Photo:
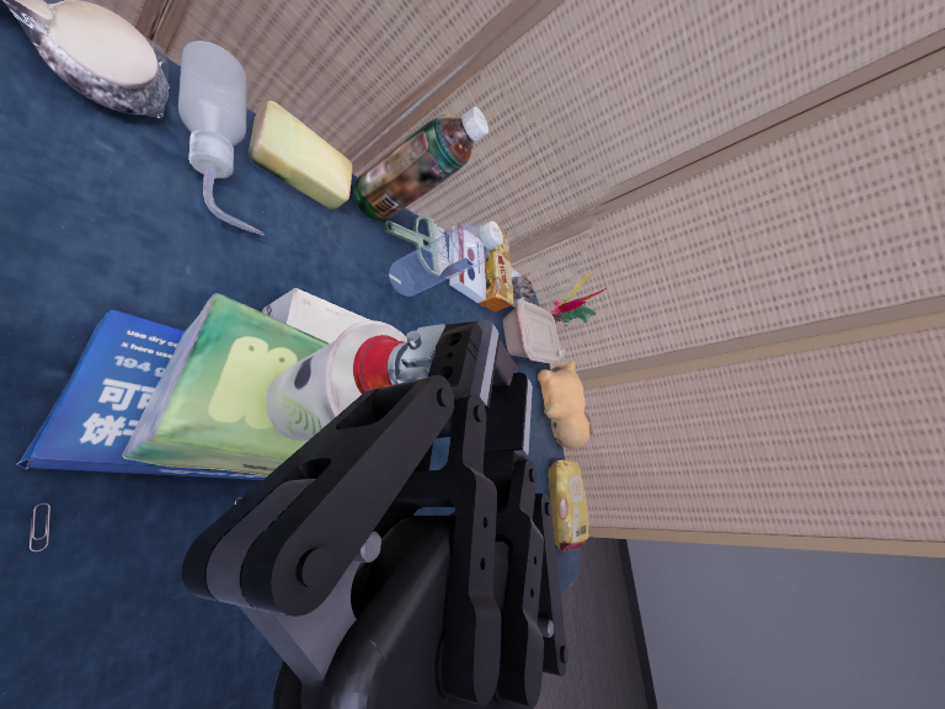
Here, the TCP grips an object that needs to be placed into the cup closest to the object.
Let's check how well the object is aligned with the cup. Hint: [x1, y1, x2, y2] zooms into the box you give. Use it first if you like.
[190, 180, 560, 550]
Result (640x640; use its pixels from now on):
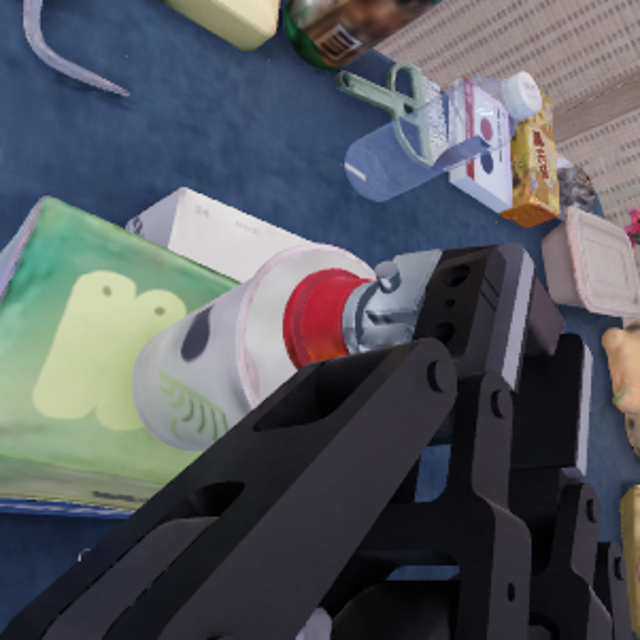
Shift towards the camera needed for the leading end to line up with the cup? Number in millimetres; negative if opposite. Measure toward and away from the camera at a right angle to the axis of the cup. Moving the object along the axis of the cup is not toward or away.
-10
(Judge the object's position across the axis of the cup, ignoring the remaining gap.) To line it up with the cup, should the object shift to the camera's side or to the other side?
the other side
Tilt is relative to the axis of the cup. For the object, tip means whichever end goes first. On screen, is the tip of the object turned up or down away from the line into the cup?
up
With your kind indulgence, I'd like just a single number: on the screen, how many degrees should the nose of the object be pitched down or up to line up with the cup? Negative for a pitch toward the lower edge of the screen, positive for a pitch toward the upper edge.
-9.0°
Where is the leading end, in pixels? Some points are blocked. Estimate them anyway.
(328, 328)
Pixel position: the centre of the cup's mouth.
(336, 349)
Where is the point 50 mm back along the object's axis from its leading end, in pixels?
(455, 319)
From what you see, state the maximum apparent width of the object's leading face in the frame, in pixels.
117 px
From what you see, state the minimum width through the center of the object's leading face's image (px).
91 px
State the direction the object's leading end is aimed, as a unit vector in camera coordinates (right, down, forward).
[-0.83, 0.07, 0.56]
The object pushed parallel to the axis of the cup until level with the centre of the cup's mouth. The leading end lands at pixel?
(308, 334)
